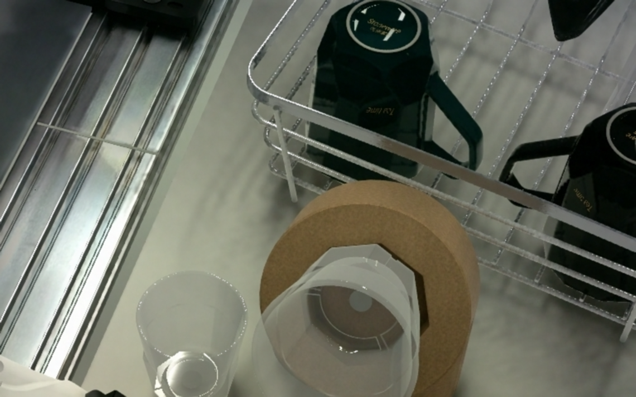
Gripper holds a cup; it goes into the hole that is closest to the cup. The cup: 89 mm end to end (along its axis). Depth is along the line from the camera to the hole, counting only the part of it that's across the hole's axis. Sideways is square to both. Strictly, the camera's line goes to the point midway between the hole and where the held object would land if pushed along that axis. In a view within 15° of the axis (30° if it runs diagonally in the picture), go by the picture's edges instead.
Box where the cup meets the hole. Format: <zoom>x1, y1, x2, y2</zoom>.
<zoom>240, 157, 480, 397</zoom>
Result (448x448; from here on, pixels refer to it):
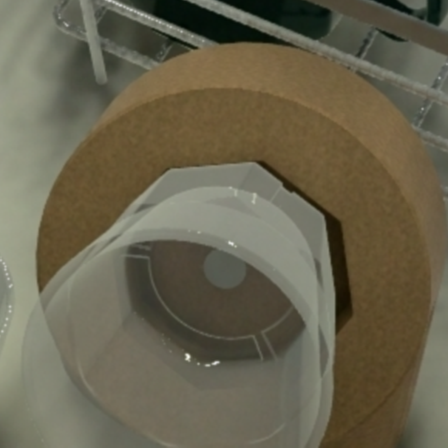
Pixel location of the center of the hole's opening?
[230, 277]
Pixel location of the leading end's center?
[226, 263]
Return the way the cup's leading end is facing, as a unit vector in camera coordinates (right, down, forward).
[0.18, -0.29, 0.94]
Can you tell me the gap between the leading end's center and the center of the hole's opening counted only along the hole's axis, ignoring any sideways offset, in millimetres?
2.4
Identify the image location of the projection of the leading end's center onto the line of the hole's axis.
[229, 279]
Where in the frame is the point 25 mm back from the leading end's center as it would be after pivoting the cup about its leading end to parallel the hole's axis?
[212, 292]
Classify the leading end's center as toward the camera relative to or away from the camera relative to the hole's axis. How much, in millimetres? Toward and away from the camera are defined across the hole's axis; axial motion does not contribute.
4.1 mm toward
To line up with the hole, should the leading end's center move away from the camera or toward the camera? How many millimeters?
4.1 mm away
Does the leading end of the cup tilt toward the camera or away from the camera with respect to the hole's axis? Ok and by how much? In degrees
0.9° toward
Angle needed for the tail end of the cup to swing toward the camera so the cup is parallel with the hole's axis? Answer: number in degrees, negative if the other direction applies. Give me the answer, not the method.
+0.9
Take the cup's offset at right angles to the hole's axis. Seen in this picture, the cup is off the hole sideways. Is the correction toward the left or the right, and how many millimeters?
Toward the right, 2.8 mm
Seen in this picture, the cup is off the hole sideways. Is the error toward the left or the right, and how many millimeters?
Toward the left, 2.8 mm
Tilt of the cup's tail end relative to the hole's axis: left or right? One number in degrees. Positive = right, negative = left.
+1.3
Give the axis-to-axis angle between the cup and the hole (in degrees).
1.6
